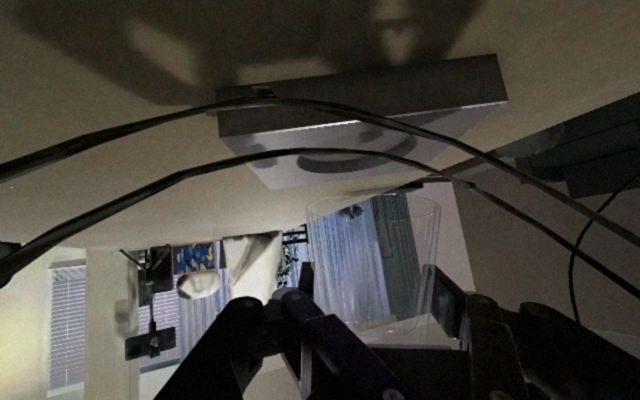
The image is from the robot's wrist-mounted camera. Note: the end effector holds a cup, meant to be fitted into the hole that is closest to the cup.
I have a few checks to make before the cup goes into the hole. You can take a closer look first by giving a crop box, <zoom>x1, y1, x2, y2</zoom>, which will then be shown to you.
<zoom>210, 10, 600, 400</zoom>
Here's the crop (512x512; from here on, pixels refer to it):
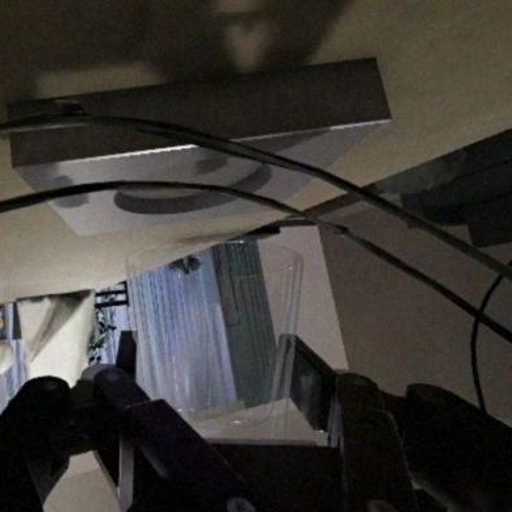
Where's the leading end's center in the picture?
(210, 262)
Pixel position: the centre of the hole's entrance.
(191, 191)
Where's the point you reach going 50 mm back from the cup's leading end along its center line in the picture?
(211, 382)
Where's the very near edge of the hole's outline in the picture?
(185, 162)
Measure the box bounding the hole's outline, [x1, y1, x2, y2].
[113, 157, 272, 214]
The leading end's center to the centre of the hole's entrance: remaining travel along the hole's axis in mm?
38.2 mm
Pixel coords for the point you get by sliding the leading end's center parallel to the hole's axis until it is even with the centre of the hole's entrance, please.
(196, 181)
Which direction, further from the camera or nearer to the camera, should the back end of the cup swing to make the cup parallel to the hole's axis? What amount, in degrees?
further, 6°
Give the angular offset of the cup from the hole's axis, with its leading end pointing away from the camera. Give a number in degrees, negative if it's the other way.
6
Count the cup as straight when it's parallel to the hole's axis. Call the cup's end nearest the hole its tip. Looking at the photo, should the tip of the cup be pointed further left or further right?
It should be pointed further left.
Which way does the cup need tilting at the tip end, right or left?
Left
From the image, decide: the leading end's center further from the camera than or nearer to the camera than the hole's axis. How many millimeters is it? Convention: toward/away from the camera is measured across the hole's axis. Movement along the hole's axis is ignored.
nearer, 14.6 mm
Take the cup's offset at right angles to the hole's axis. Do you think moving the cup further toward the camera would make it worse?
Yes
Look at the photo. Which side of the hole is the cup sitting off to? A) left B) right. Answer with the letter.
B
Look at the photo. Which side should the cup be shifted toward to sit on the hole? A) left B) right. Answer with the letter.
A
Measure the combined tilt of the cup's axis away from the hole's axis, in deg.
11°
